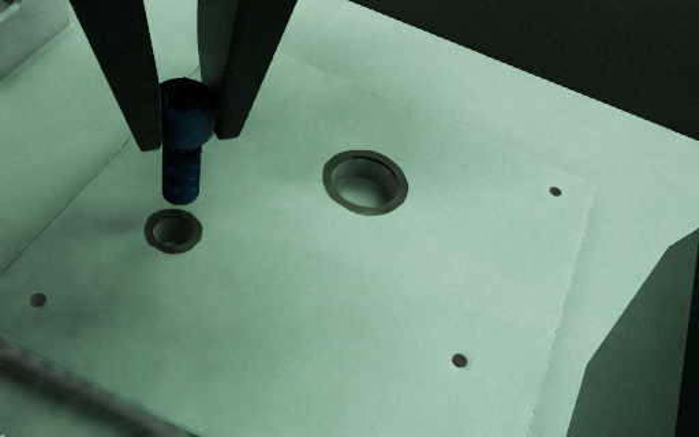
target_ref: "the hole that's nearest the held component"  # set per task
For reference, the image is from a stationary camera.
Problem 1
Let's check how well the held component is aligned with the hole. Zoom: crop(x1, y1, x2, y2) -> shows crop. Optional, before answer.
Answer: crop(50, 90, 250, 290)
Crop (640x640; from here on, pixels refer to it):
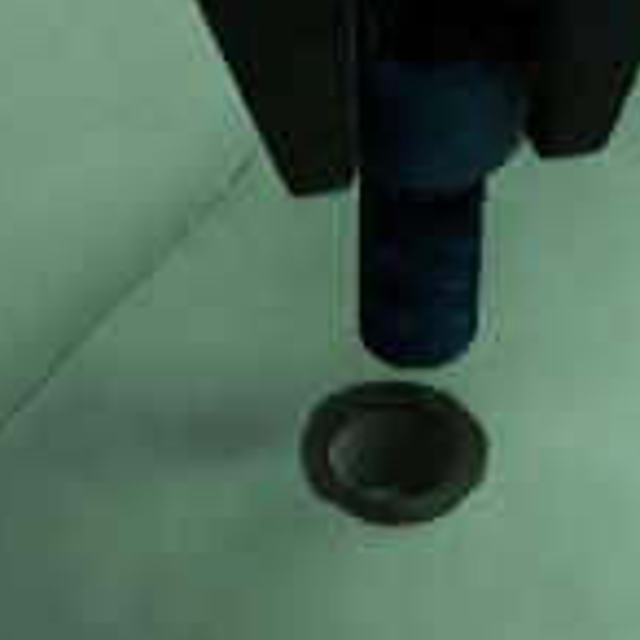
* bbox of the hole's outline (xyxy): [329, 402, 458, 500]
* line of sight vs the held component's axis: 41°
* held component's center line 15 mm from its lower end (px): (422, 176)
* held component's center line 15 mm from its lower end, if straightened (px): (420, 175)
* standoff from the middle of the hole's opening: 8.3 mm
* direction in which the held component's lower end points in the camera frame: [-0.18, 0.63, 0.76]
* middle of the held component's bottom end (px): (417, 331)
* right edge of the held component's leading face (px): (477, 332)

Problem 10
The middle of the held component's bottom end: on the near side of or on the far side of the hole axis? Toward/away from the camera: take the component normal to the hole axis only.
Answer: far side

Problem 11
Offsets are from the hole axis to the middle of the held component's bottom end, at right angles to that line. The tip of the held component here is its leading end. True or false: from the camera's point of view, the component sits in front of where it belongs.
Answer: False
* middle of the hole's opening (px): (394, 450)
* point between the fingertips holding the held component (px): (440, 134)
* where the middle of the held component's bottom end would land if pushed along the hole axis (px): (416, 408)
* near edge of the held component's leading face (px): (417, 376)
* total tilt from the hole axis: 1°
